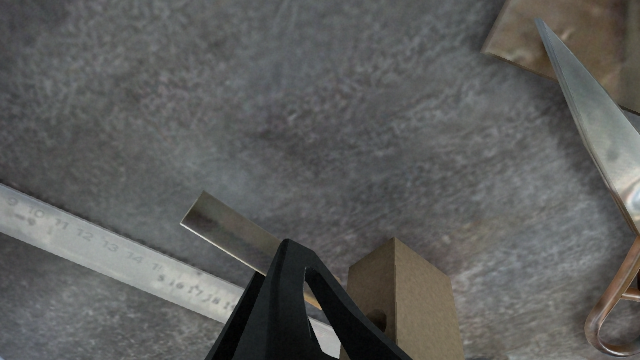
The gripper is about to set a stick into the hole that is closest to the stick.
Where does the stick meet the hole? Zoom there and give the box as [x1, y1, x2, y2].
[220, 140, 440, 360]
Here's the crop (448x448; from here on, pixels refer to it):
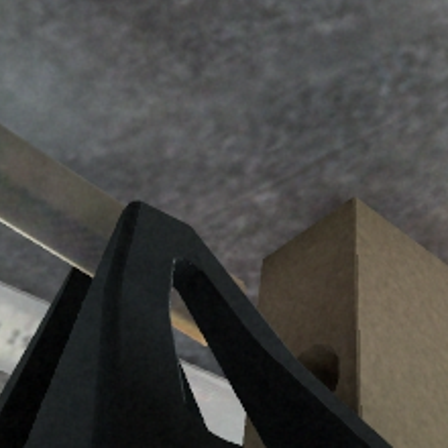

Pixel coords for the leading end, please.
(223, 313)

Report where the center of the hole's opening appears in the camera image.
(308, 385)

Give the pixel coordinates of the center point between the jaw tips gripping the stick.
(133, 243)

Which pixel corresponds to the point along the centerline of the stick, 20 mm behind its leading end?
(140, 261)

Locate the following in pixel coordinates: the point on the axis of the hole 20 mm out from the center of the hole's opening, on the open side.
(226, 333)

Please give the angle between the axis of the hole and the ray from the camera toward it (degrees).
56

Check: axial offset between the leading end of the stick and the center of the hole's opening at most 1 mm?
no

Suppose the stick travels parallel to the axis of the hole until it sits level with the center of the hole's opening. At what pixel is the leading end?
(291, 357)

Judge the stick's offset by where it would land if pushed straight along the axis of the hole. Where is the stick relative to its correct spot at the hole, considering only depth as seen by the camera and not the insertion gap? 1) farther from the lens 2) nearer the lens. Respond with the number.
1

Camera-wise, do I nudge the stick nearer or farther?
nearer

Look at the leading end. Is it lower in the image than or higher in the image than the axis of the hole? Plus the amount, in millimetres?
2.8 mm higher

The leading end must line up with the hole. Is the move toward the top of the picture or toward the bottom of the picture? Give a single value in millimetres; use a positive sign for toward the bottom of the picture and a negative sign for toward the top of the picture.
2.8

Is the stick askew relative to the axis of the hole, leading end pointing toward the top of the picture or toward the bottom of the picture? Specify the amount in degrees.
1 deg up
